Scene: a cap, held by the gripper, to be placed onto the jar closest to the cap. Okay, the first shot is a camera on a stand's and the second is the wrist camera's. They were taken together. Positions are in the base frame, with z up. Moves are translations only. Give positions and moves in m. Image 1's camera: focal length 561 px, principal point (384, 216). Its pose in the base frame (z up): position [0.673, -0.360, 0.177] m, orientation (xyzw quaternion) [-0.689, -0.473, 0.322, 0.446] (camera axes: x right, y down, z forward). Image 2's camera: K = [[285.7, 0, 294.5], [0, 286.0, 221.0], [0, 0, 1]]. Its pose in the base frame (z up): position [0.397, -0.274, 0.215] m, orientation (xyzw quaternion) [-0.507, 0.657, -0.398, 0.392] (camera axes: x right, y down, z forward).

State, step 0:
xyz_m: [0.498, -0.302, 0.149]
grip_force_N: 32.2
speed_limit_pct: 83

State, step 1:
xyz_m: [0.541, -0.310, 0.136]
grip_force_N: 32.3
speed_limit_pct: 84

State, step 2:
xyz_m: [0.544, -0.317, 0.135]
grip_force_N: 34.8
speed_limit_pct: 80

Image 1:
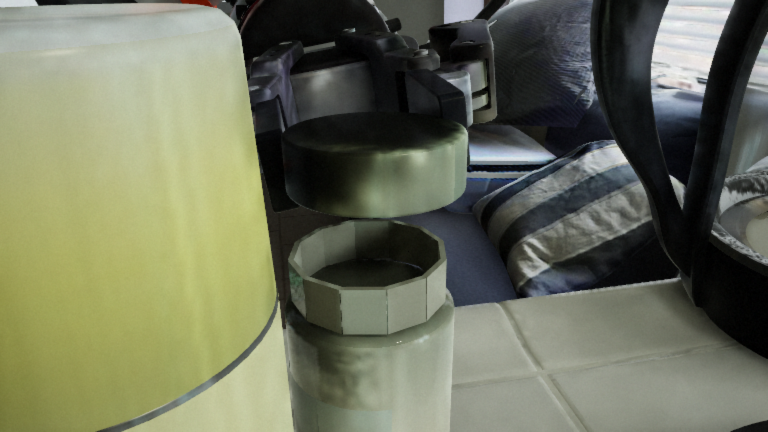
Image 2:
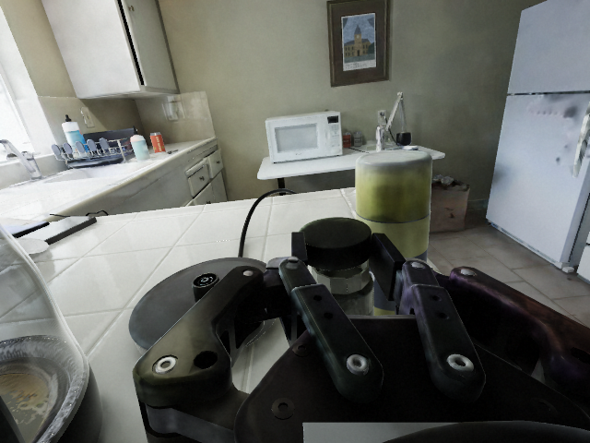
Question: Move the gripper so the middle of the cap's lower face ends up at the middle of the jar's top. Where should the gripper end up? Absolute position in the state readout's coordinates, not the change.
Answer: [0.552, -0.322, 0.122]
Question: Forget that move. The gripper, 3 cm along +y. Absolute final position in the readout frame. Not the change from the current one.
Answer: [0.544, -0.287, 0.135]
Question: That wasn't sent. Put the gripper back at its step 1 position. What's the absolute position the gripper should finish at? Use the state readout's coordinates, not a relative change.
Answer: [0.541, -0.310, 0.136]
